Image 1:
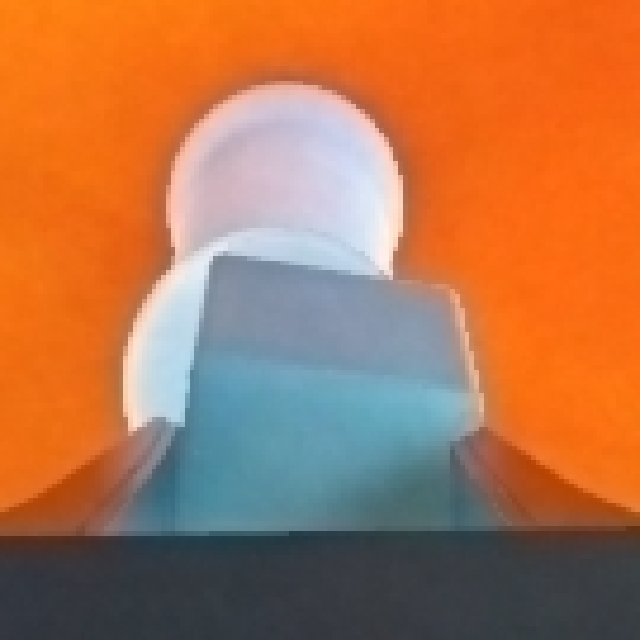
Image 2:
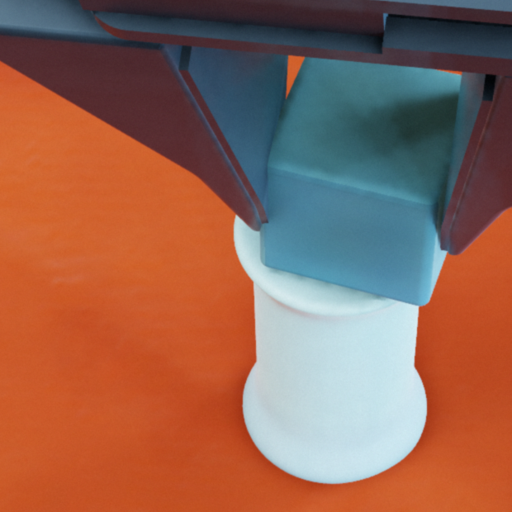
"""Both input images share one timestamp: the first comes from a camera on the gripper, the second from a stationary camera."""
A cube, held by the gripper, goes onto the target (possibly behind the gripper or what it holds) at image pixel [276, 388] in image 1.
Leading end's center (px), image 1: (317, 391)
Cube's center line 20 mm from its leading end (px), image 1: (318, 503)
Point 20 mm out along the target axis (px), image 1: (271, 504)
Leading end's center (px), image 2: (365, 227)
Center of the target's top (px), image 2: (337, 225)
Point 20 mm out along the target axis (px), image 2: (340, 134)
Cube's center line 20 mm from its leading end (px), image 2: (370, 133)
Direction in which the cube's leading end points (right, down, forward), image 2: [0.13, 0.60, 0.79]
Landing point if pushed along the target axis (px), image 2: (365, 229)
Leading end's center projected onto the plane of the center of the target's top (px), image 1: (317, 389)

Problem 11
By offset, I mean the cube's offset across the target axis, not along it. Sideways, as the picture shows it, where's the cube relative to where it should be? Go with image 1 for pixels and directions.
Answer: Too far right

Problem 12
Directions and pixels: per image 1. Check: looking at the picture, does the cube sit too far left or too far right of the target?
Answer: Too far right

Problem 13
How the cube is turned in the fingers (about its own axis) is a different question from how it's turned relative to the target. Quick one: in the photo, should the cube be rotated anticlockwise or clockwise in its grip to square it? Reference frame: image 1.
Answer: It should be rotated anticlockwise in its grip.

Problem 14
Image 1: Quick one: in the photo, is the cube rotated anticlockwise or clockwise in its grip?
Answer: It's rotated clockwise in its grip.

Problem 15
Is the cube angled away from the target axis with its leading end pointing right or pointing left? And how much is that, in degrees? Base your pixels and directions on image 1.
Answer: 0°

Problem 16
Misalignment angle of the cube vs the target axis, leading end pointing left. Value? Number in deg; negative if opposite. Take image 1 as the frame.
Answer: 0
